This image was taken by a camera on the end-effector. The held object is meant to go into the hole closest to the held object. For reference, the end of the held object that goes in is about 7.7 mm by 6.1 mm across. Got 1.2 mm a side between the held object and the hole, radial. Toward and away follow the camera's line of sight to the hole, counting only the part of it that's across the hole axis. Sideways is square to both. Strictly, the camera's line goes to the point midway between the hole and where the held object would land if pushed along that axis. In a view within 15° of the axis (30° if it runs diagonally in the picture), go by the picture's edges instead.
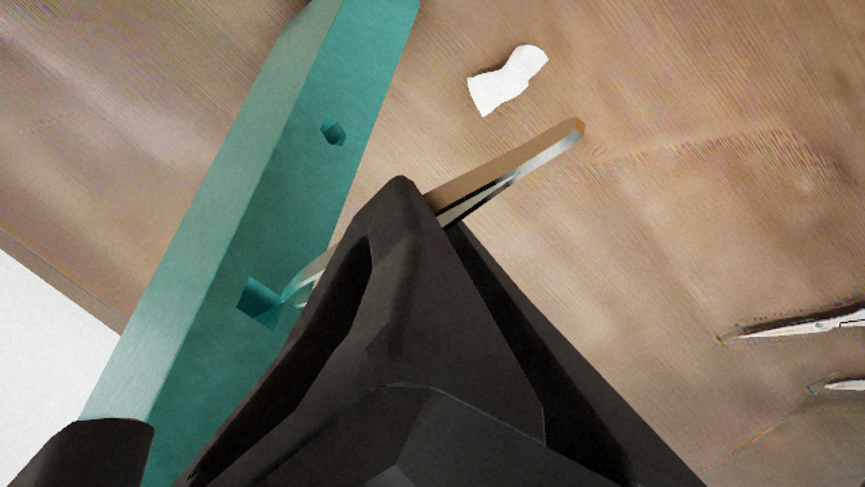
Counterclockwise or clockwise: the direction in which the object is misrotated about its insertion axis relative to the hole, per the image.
counterclockwise
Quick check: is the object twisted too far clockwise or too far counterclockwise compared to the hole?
counterclockwise
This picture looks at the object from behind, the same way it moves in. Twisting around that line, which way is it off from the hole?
Counterclockwise.
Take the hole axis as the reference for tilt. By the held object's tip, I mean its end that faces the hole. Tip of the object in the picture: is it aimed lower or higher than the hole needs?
lower
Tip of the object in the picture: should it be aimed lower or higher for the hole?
higher
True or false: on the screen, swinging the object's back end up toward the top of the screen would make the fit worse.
True
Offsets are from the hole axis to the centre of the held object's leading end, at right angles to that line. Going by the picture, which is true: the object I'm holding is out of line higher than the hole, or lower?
lower
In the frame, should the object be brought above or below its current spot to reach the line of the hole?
Above
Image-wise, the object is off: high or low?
Low
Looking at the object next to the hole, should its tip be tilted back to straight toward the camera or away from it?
Its tip should be tilted back toward the camera.
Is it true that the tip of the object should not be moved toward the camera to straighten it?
No
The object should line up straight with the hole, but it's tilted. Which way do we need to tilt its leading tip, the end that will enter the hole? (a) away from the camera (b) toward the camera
b
